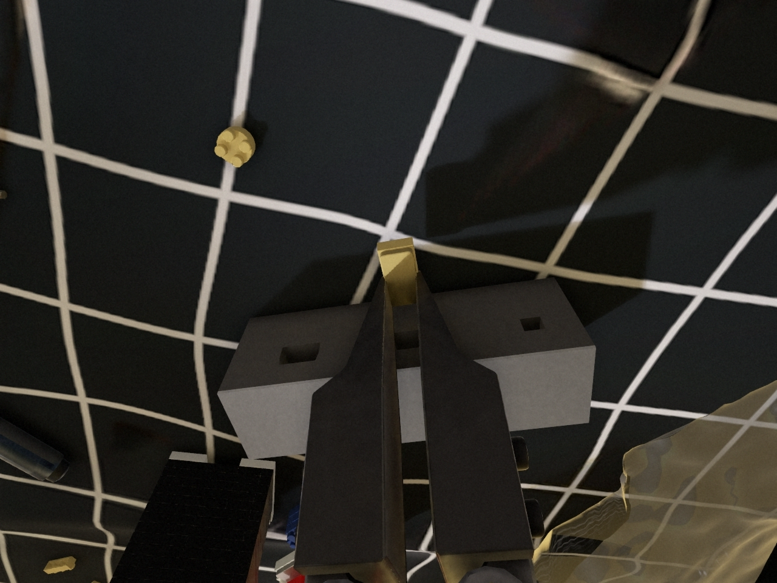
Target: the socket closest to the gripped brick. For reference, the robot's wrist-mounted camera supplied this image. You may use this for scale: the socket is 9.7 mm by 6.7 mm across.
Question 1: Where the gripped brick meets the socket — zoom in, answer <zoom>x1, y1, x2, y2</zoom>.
<zoom>290, 210, 480, 400</zoom>
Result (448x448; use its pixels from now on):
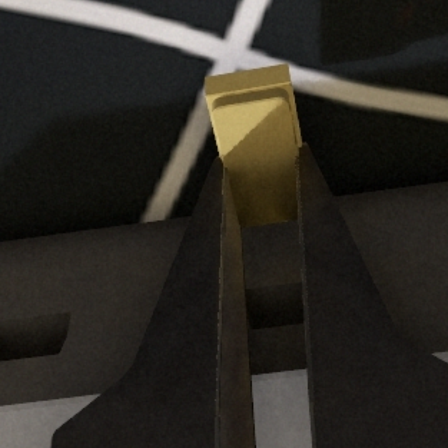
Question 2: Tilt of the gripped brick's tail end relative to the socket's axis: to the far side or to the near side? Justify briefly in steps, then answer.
Leading end at (273, 210)
10 mm back along its center line: (257, 132)
If it were straight, that would be at (258, 122)
The difference has a component of 7.9 px to the near side
At about 5.1 px/mm, that's 7.9 / 5.1 = 1.5 mm
Its tail end leans asin(1.5 / 10) = 9° that way, so its leading end points to the far side
Answer: near side
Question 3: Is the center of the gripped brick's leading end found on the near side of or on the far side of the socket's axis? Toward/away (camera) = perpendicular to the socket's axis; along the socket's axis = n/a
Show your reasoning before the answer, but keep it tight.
Leading end at (273, 210), socket at (290, 303)
Gap along the axis ≈ 9.3 mm
Pushed straight in, it lands at (286, 284)
Its miss has a component of 19.3 px to the far side
Scale that way ≈ 5.96 px/mm
Offset = 19.3 / 5.96 = 3.2 mm
Answer: far side
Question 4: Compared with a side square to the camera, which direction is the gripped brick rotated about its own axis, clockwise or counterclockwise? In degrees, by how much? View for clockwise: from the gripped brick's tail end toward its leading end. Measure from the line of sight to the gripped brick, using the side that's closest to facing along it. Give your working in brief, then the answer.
Across its leading end, its midline runs from (235, 216) to (312, 204)
Square to the camera, that would run from (235, 218) to (311, 202)
So it's rolled about 4° clockwise
Answer: clockwise, 4 degrees
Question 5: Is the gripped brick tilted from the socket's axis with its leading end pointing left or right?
right
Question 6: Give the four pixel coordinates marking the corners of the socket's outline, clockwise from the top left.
(242, 289), (335, 277), (341, 318), (243, 330)
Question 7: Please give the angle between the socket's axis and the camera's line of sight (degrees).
52 degrees
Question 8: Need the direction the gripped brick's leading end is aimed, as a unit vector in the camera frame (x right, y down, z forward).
[0.18, 0.74, 0.65]
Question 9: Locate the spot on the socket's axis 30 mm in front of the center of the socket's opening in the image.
(244, 31)
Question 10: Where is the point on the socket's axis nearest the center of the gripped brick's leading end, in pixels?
(277, 228)
